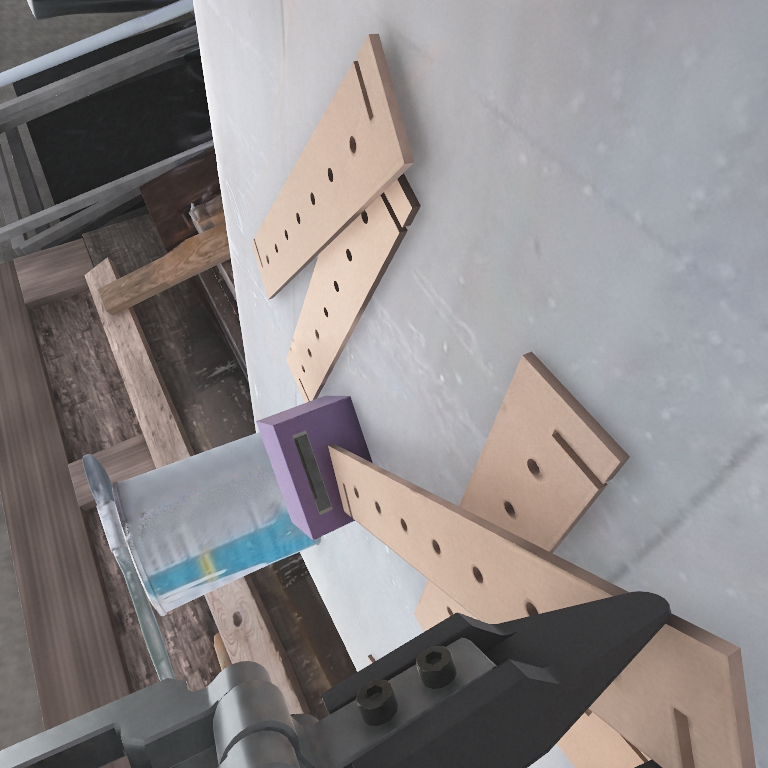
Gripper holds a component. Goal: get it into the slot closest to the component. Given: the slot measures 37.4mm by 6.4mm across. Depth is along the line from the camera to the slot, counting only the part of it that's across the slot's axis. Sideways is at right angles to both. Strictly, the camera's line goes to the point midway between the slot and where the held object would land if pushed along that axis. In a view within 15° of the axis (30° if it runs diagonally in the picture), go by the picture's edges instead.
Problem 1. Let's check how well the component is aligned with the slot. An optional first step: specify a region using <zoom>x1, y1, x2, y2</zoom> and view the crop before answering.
<zoom>260, 330, 510, 580</zoom>
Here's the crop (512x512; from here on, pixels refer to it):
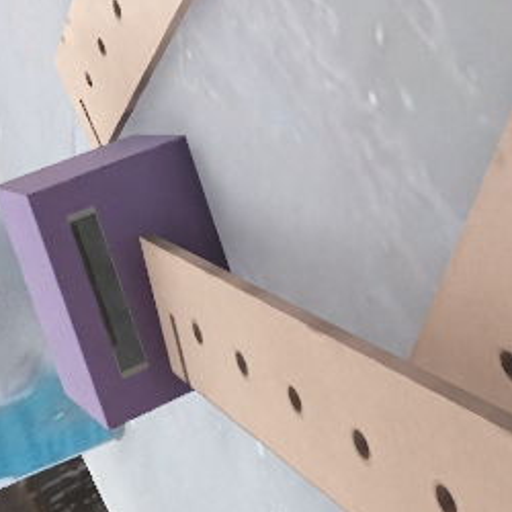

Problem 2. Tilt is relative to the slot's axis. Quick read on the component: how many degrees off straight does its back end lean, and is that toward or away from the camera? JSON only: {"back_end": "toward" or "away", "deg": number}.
{"back_end": "away", "deg": 2}

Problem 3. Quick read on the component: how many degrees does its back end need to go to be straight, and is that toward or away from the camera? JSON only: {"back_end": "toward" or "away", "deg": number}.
{"back_end": "toward", "deg": 2}

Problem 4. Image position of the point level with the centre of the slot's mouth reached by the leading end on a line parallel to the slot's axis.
(160, 302)

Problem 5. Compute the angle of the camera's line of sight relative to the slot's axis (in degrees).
18°

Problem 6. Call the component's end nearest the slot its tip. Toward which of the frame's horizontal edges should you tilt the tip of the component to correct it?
Toward the bottom edge

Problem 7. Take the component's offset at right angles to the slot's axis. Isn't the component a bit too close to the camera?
No

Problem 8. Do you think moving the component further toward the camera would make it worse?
No

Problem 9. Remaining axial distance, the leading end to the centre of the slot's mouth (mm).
1.4 mm

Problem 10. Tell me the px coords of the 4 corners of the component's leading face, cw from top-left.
(139, 236), (151, 232), (184, 367), (172, 372)

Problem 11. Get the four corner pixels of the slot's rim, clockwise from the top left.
(69, 222), (94, 212), (146, 361), (121, 372)

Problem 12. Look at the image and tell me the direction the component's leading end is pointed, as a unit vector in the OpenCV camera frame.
[-0.40, -0.06, 0.91]

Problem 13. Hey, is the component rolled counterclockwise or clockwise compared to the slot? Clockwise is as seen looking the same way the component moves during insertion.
clockwise

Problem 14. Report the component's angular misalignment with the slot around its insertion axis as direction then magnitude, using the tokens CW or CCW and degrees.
CW 4

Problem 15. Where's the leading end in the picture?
(162, 303)

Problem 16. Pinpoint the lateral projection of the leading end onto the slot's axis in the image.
(109, 293)

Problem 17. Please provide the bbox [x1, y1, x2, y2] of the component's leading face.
[139, 232, 184, 372]

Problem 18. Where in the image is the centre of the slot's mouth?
(108, 292)
